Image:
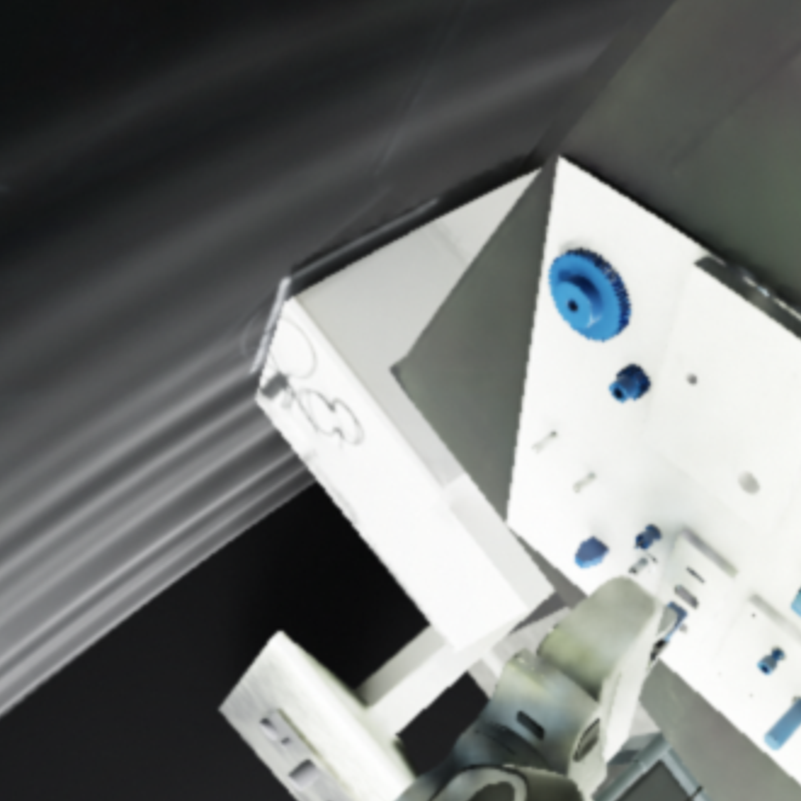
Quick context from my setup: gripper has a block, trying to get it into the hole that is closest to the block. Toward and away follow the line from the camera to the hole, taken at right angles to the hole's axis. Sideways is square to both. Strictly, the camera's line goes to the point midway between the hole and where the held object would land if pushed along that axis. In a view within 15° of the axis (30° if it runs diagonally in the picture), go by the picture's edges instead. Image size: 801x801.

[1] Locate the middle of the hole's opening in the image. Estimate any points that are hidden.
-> [687, 596]
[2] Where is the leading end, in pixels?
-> [679, 609]
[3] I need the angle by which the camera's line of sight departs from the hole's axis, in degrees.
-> 58 degrees
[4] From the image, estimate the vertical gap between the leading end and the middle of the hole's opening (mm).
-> 12.3 mm
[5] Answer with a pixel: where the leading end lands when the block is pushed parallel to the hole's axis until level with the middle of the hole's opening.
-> [689, 599]
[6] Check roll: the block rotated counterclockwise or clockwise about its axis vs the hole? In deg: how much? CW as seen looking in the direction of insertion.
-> Hard to tell from this view: probably between 28 degrees clockwise and 21 degrees counterclockwise. I'd look again from closer, or from another side.
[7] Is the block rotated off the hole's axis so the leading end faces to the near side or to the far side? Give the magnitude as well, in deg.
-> Can't tell exactly from this view: somewhere between 18 degrees to the near side and 13 degrees to the far side. I'd look again from closer, or from another side.
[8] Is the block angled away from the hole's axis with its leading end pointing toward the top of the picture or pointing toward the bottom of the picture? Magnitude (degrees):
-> Hard to tell from this view: somewhere between 12 degrees up and 19 degrees down. A closer look or another angle would help.
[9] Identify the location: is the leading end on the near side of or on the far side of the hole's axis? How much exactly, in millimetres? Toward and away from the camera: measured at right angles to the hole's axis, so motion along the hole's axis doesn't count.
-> Unclear from this view: somewhere between 9.0 mm to the near side and 5.0 mm to the far side. I'd look again from closer, or from another side.
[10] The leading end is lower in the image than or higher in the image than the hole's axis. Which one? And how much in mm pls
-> lower, 2.7 mm
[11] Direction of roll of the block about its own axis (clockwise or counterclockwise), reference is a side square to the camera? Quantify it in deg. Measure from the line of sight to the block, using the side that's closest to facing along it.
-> Hard to tell from this view: somewhere between 6 degrees clockwise and 42 degrees counterclockwise. A closer look or another angle would help.
